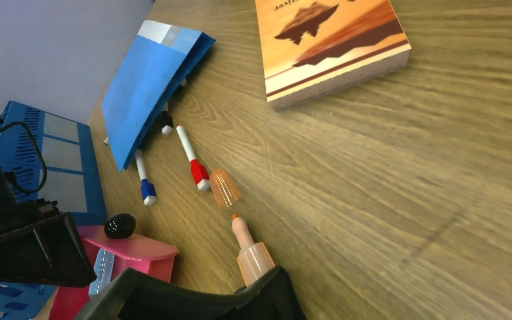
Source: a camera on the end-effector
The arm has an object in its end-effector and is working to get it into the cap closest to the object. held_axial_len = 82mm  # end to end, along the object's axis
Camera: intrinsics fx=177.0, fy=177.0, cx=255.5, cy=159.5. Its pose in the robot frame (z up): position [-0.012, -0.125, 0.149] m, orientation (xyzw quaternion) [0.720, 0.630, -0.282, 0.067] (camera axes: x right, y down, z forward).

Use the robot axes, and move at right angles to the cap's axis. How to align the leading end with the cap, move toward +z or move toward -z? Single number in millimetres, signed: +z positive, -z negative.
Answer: -3
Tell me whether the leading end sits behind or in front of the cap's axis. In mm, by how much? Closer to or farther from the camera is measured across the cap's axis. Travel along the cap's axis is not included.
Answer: Unclear from this view: somewhere between 5 mm in front and 6 mm behind. A closer look or another angle would help.
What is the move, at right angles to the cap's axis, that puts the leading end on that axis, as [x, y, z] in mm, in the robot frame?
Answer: [0.0, 0.0, -3.2]
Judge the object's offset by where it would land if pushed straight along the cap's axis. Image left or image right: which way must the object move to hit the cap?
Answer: Image right
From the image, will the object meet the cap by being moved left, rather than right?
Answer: No
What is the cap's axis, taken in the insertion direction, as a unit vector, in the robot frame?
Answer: [-0.86, -0.50, 0.00]
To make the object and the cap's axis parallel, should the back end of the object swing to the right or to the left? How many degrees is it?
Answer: Right, 2°
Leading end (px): [233, 214]
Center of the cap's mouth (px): [230, 202]
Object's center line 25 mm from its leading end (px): [245, 240]
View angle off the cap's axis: 67°
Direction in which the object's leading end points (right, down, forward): [-0.45, -0.71, 0.54]
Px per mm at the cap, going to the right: 1.1
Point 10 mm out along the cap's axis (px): [234, 211]
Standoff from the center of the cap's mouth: 13 mm
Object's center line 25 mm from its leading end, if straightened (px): [246, 240]
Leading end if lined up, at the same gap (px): [235, 214]
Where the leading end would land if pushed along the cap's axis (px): [228, 201]
